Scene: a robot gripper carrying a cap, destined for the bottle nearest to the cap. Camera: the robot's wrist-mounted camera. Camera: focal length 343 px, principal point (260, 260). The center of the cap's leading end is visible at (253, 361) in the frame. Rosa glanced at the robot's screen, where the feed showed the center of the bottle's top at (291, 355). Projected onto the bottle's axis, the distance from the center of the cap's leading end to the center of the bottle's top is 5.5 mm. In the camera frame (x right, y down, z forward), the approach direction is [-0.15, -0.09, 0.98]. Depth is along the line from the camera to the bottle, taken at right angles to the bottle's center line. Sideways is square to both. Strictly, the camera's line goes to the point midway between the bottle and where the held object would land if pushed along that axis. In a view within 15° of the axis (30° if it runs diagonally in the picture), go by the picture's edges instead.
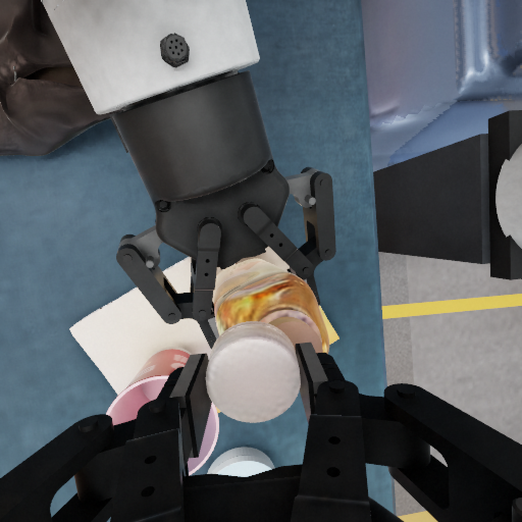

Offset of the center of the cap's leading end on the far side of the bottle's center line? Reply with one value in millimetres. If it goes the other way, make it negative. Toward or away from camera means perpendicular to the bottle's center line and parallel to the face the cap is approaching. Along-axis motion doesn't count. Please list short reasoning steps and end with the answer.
Leading end at (253, 361), bottle at (291, 355)
Gap along the axis ≈ 5.5 mm
Pushed straight on, it lands at (251, 356)
Its miss has a component of 17.7 px closer to the camera
Scale that way ≈ 2.03 px/mm
Offset = 17.7 / 2.03 = 8.7 mm
Answer: -8.7
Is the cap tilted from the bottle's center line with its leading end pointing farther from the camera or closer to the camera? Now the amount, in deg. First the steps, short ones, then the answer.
Leading end at (253, 361)
10 mm back along its center line: (253, 373)
If it were straight, that would be at (256, 369)
The difference has a component of 1.7 px farther from the camera
At about 2.26 px/mm, that's 1.7 / 2.26 = 0.8 mm
Its tail end leans asin(0.8 / 10) = 5° that way, so its leading end points closer to the camera
Answer: closer, 5°
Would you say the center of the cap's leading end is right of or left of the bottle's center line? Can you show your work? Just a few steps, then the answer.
Leading end at (253, 361), bottle at (291, 355)
Gap along the axis ≈ 5.5 mm
Pushed straight on, it lands at (251, 356)
Its miss has a component of 35.6 px left
Scale that way ≈ 2.14 px/mm
Offset = 35.6 / 2.14 = 16.6 mm
Answer: left
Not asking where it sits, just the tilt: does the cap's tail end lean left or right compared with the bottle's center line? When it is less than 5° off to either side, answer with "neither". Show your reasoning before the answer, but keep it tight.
Leading end at (253, 361)
10 mm back along its center line: (253, 373)
If it were straight, that would be at (256, 369)
The difference has a component of 4.4 px left
At about 2.41 px/mm, that's 4.4 / 2.41 = 1.8 mm
Its tail end leans asin(1.8 / 10) = 10° that way, so its leading end points right
Answer: left
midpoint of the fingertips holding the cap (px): (253, 375)
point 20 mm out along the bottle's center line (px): (302, 372)
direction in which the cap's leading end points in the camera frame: [-0.02, -0.23, 0.97]
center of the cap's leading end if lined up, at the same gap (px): (293, 359)
